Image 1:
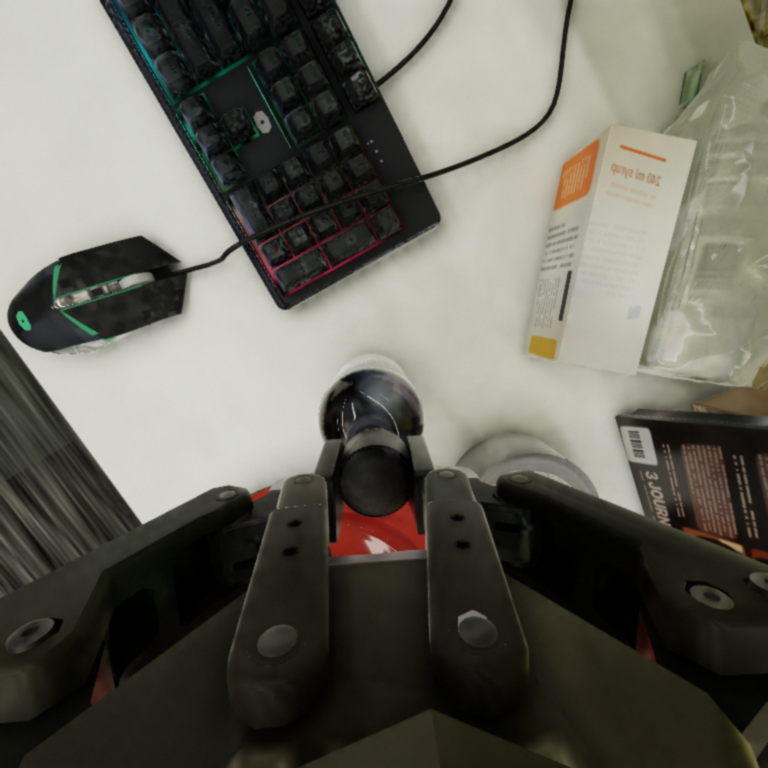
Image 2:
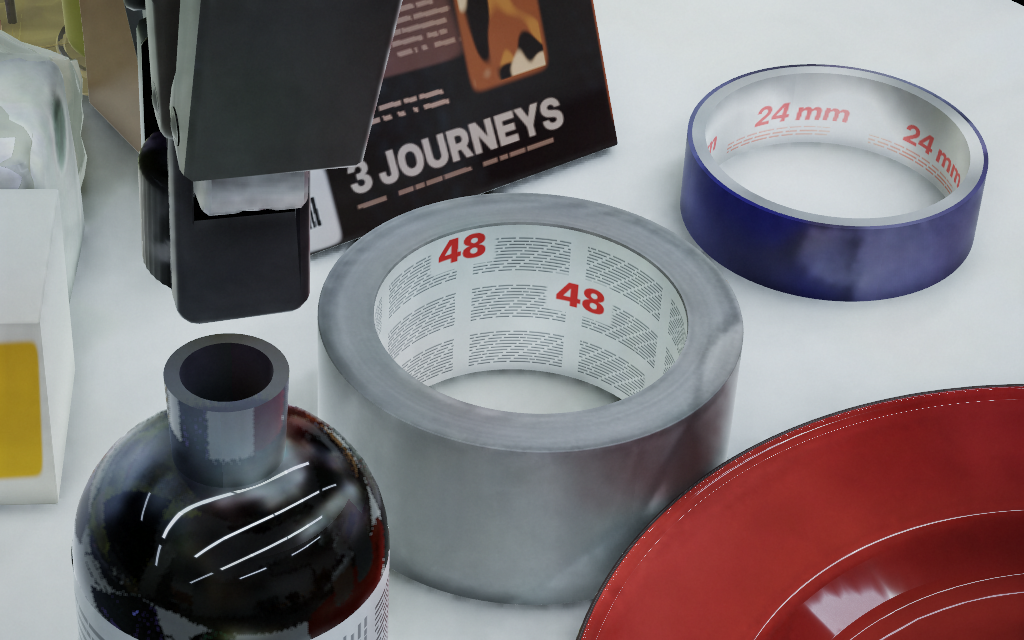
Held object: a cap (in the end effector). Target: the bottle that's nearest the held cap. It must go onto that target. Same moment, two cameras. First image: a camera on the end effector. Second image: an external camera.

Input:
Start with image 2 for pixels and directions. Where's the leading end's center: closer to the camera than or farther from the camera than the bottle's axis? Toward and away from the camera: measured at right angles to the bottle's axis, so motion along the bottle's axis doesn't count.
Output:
farther
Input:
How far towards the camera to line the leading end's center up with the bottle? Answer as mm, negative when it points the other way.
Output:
2.0
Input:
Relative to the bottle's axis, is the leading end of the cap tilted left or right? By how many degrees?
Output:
1° right
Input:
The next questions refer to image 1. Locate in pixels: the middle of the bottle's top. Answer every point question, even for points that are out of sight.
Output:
x=371, y=441
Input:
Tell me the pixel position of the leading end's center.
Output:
x=376, y=461
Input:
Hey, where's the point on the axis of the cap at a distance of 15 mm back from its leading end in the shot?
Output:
x=376, y=476
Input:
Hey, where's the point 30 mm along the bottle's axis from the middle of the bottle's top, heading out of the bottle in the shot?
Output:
x=370, y=466
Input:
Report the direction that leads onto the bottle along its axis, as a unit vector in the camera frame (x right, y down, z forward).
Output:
[-0.03, -0.16, 0.99]
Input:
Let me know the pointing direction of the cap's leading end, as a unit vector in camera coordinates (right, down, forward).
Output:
[-0.03, -0.14, 0.99]
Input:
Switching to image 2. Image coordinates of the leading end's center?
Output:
x=221, y=252
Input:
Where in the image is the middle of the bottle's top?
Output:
x=226, y=371
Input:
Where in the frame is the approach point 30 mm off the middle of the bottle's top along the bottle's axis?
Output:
x=220, y=232
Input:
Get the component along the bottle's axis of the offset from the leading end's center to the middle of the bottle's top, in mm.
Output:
24.5
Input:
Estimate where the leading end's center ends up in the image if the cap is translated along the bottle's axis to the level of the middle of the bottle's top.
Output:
x=225, y=364
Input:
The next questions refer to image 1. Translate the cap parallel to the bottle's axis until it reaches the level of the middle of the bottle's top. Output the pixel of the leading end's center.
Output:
x=375, y=442
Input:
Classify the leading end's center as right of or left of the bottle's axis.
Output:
right
